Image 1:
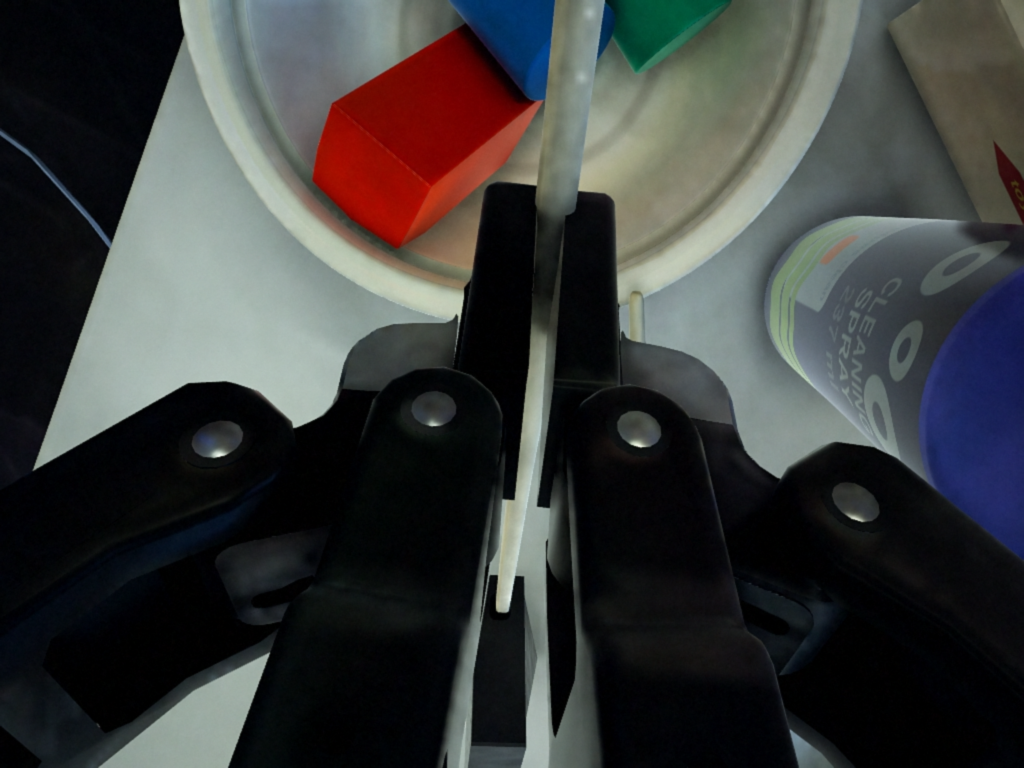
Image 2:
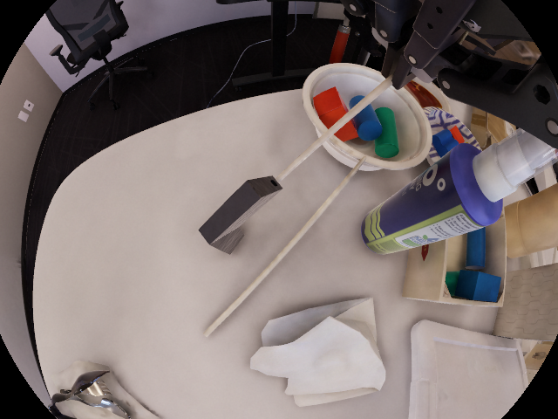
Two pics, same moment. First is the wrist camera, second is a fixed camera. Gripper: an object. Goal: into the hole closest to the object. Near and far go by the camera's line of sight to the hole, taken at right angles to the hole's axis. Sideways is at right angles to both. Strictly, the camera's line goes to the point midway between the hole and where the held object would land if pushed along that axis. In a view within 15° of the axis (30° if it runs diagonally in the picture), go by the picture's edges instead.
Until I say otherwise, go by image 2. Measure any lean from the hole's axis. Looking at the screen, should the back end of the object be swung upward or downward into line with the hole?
downward
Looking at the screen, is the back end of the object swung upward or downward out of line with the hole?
upward
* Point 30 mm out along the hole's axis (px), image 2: [307, 153]
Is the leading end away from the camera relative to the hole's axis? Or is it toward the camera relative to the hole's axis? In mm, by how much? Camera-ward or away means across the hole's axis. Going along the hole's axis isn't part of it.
0 mm
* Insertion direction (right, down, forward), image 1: [-0.08, 0.68, 0.73]
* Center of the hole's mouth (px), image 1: [500, 606]
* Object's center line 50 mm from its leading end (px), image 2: [333, 128]
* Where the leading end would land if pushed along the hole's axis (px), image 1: [501, 608]
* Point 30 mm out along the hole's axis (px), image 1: [510, 543]
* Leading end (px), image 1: [502, 602]
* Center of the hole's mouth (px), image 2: [274, 183]
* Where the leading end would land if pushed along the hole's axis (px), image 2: [274, 183]
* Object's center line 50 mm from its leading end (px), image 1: [515, 497]
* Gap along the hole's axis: 3 mm
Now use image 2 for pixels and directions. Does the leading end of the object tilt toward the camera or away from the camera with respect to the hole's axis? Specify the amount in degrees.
Away, 4°
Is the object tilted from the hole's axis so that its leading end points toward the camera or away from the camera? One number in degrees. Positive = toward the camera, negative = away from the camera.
-4
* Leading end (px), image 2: [277, 180]
